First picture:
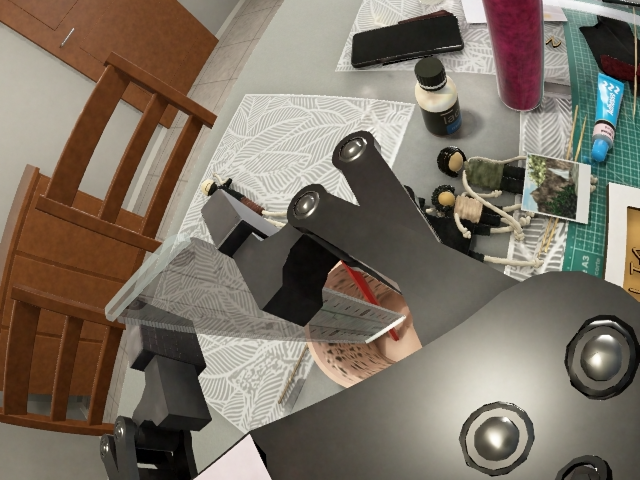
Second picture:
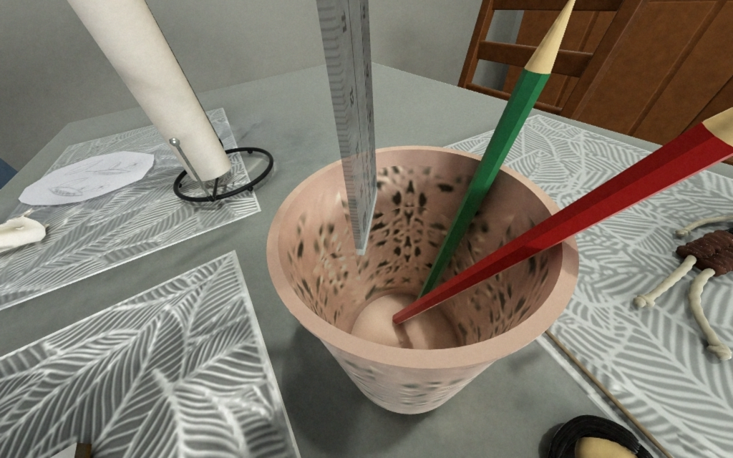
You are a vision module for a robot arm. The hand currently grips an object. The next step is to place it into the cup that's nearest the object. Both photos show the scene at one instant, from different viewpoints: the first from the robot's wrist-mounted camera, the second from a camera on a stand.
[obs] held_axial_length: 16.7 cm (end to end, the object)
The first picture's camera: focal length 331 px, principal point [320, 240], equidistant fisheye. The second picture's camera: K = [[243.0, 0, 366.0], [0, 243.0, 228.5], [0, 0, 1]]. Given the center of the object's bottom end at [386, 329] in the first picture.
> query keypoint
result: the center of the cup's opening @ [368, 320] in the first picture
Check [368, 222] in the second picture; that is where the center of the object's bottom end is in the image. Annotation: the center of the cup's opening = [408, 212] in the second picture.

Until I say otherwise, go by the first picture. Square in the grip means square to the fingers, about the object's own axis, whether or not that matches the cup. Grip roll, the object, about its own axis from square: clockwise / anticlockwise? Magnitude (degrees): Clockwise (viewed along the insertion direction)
Clockwise, 13°

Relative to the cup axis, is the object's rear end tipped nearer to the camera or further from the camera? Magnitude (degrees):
Further, 1°

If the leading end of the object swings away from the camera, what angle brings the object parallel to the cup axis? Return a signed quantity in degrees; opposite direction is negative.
1

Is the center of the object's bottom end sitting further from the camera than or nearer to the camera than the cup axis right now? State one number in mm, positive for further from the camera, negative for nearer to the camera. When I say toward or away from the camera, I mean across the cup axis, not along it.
-13.3

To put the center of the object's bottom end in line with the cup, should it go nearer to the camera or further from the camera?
Further

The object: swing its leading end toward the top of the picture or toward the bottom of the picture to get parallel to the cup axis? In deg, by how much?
Up, 1°
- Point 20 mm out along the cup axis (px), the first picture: [357, 318]
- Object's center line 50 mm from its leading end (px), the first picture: [357, 325]
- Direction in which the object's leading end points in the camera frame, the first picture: [0.46, 0.29, 0.84]
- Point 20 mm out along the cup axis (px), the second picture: [410, 157]
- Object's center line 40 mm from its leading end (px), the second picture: [355, 77]
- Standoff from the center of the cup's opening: 1.7 mm
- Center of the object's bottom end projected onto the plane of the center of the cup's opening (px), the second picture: [369, 226]
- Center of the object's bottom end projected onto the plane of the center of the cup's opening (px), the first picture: [387, 329]
